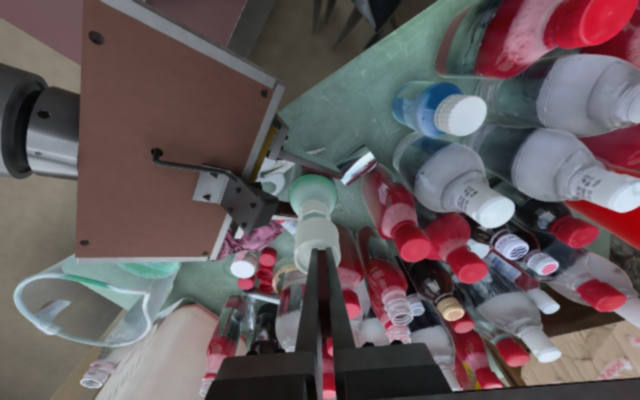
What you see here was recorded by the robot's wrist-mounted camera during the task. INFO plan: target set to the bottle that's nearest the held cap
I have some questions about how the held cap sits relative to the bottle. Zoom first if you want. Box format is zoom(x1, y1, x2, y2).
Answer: zoom(270, 190, 370, 290)
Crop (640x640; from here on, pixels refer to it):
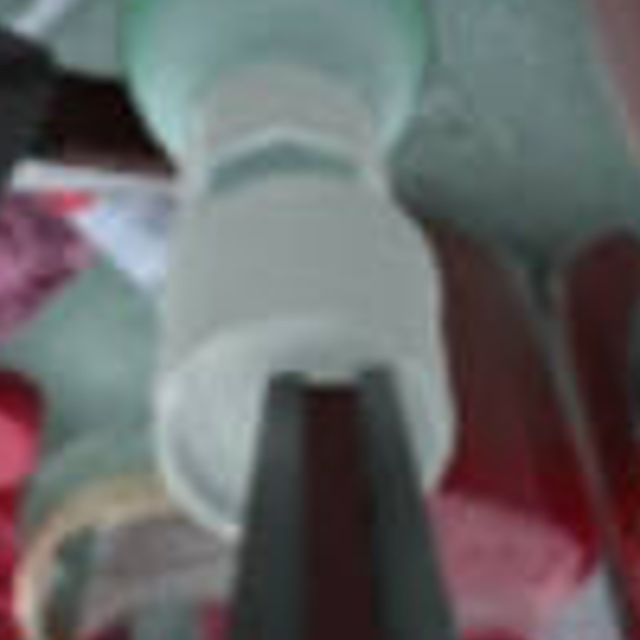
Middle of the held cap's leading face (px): (300, 286)
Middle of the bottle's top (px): (285, 221)
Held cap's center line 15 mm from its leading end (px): (301, 368)
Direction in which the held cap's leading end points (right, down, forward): [-0.03, -0.43, 0.90]
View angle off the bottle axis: 34°
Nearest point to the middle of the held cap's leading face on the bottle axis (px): (287, 266)
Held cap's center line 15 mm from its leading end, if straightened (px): (305, 373)
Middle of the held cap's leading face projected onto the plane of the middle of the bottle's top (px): (297, 240)
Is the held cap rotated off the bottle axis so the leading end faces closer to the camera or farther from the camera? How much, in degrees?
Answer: Farther, 3°
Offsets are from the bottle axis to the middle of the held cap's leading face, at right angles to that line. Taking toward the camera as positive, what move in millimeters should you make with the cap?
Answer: 3 mm
